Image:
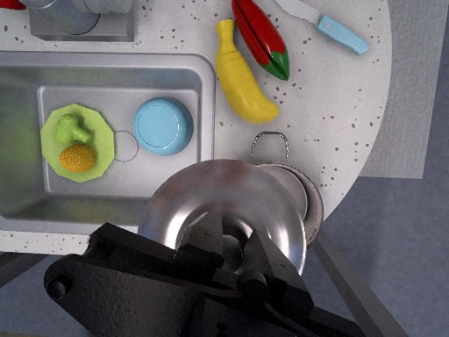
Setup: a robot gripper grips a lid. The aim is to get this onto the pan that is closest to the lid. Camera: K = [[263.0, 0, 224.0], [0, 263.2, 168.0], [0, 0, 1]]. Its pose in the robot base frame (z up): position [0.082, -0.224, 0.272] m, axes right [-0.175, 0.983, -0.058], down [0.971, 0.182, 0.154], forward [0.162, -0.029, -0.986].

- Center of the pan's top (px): (270, 214)
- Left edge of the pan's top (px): (217, 220)
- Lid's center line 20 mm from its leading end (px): (224, 253)
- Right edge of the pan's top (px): (324, 208)
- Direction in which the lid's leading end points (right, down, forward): [-0.05, 0.05, 1.00]
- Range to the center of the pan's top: 25.3 cm
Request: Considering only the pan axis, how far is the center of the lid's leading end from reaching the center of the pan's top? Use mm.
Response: Can't tell exactly from this far: roughly 90 to 117 mm. A closer look would help.
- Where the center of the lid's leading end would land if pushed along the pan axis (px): (229, 199)
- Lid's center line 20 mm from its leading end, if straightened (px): (220, 261)
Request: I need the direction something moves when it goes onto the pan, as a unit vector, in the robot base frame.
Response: [0.00, 0.00, -1.00]
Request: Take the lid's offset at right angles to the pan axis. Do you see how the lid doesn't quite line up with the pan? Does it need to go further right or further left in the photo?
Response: It needs to go further right.
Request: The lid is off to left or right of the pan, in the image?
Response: Left
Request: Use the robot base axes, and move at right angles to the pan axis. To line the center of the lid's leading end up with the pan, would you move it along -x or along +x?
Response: +x
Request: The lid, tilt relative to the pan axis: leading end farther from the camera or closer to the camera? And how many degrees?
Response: Farther, 11°
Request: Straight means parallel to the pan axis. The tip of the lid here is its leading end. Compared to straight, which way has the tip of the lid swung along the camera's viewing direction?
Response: Away from the camera
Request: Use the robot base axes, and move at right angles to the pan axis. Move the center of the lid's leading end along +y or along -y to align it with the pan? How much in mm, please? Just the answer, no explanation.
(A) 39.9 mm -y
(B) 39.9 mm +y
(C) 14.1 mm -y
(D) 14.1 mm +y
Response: B
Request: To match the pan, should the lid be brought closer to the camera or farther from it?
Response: Farther
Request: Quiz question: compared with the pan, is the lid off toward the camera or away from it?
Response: Toward it
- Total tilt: 13°
